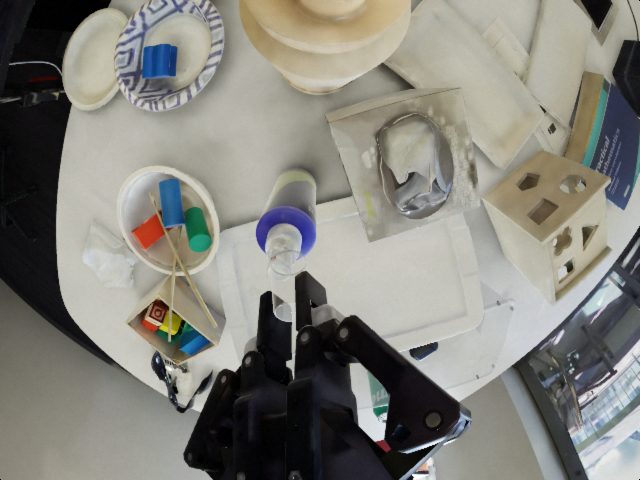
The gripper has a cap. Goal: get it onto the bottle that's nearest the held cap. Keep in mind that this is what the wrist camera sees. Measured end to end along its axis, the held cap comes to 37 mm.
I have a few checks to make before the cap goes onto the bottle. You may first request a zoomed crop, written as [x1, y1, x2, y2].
[200, 200, 320, 320]
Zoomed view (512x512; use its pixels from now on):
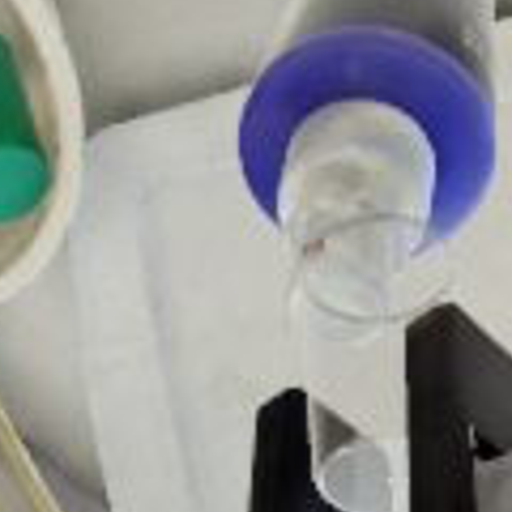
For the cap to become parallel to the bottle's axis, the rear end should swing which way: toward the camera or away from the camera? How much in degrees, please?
toward, 12°
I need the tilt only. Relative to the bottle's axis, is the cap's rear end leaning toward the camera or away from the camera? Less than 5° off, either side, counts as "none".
away
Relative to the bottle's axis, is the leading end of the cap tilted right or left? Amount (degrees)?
left, 10°
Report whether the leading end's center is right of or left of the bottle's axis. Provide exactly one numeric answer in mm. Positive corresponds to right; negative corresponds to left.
5.2
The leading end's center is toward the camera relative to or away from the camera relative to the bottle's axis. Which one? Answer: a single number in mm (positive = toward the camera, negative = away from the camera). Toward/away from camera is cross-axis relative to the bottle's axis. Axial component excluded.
11.9
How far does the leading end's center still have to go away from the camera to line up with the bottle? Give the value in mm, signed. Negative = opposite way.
11.9
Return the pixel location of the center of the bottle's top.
[335, 311]
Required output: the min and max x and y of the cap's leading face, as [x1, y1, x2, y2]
[299, 213, 455, 321]
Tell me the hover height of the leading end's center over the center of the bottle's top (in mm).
4.5 mm
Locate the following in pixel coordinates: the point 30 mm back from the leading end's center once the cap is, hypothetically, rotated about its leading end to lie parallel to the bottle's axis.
[358, 400]
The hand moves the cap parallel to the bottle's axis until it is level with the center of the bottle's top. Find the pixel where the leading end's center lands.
[380, 253]
